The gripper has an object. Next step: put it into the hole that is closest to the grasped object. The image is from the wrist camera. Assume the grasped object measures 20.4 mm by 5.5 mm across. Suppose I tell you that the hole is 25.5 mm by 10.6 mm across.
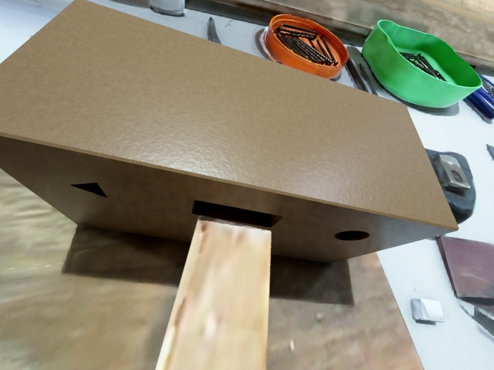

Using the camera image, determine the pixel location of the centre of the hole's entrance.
[236, 215]
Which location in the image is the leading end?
[234, 226]
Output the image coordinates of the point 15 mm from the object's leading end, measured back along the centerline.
[225, 283]
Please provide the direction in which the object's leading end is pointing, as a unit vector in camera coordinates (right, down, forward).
[0.10, -0.78, 0.62]
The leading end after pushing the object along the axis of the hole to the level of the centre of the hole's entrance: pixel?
[235, 214]
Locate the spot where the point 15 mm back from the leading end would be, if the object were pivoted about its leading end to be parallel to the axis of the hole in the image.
[227, 285]
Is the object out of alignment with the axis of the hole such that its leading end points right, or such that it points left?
right
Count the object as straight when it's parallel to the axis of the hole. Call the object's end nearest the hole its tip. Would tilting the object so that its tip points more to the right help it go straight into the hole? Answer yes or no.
no
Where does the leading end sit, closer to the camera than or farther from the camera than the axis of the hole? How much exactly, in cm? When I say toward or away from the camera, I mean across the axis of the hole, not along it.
0.05 cm closer
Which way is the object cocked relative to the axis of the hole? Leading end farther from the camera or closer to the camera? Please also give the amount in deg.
8.3° farther
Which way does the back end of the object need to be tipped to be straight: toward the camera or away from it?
The back end needs to be tipped away from the camera.
